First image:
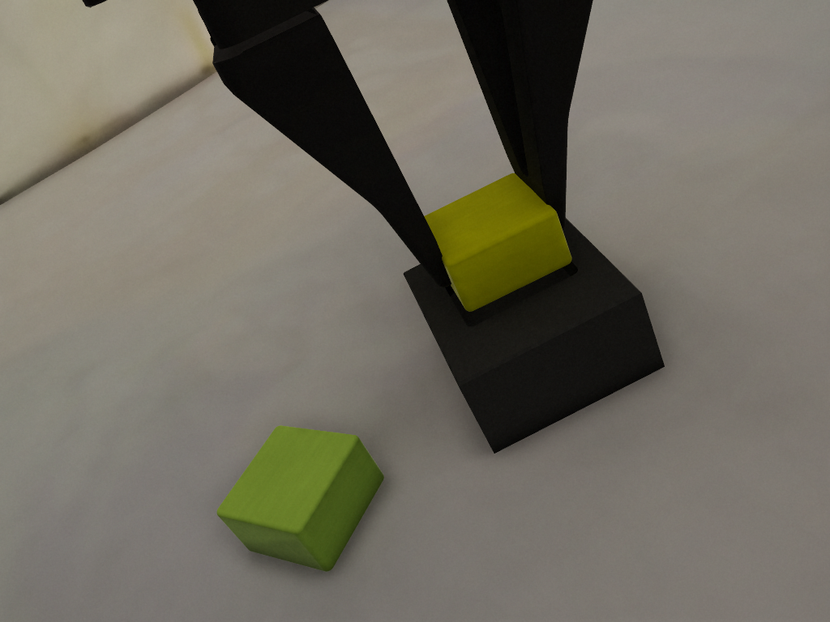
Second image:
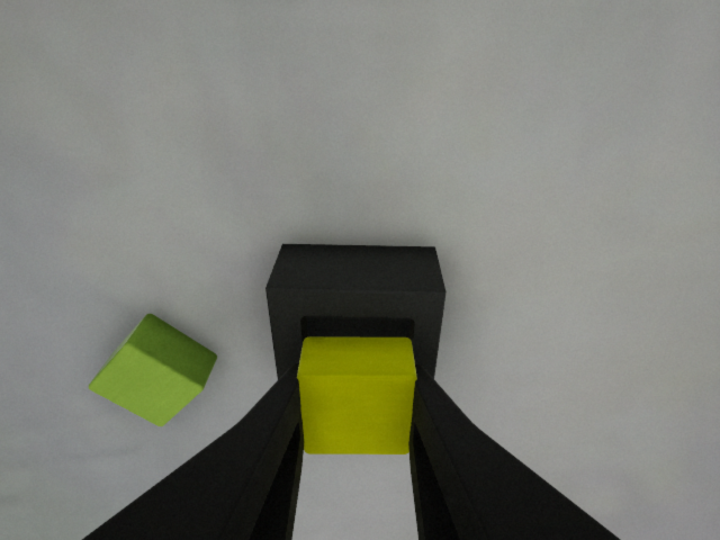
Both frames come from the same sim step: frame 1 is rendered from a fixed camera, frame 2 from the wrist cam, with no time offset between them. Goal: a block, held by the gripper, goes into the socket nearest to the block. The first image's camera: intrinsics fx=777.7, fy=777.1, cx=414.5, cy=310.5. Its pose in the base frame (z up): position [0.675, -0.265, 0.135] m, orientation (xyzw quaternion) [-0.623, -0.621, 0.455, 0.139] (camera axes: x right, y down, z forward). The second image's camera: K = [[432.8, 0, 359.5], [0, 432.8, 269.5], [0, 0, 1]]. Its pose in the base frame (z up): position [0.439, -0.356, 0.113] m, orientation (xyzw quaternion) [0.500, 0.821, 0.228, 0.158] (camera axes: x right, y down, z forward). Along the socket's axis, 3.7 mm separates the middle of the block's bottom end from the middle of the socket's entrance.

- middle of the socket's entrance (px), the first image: (503, 271)
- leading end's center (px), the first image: (502, 263)
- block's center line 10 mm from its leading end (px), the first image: (489, 231)
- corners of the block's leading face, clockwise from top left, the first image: (437, 264), (532, 218), (575, 263), (468, 315)
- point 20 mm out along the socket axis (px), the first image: (476, 208)
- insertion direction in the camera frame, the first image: [0.39, 0.74, 0.55]
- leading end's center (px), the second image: (357, 375)
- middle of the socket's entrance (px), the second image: (357, 359)
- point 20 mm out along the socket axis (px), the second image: (354, 418)
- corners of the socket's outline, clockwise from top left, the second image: (299, 315), (415, 318), (407, 398), (306, 395)
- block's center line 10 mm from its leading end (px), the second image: (357, 403)
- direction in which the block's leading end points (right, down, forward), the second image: [0.00, -0.51, 0.86]
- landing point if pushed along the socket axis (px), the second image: (357, 365)
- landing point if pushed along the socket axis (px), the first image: (507, 275)

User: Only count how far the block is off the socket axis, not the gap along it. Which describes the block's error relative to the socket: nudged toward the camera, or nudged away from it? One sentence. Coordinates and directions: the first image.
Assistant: It's nudged toward the camera.

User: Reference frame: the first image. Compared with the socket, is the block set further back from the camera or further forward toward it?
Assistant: Further forward

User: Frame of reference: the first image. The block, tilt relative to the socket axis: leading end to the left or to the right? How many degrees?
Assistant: left, 1.4°
